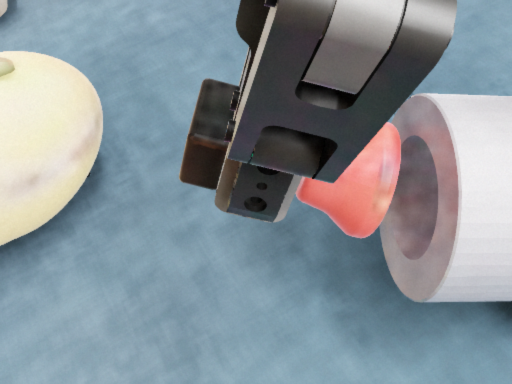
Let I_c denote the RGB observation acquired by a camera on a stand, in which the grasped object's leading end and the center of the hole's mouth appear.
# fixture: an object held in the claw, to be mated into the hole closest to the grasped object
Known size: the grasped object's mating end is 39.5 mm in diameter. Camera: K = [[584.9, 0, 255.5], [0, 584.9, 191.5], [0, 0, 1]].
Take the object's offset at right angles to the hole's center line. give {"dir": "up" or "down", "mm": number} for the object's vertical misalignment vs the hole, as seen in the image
{"dir": "up", "mm": 5}

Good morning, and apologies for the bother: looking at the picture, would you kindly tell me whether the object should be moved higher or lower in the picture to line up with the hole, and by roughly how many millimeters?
Lower, by 5 mm

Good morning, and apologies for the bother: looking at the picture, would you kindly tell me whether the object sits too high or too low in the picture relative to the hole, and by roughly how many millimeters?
Too high, by 5 mm

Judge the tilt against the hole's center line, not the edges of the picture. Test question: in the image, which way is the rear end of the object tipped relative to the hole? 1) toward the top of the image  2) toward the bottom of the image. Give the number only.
1

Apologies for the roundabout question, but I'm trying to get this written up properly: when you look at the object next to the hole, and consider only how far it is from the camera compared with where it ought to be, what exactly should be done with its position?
Move it closer to the camera

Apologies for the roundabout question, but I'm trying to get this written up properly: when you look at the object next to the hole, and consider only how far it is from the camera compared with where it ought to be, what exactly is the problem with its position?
It's too far from the camera
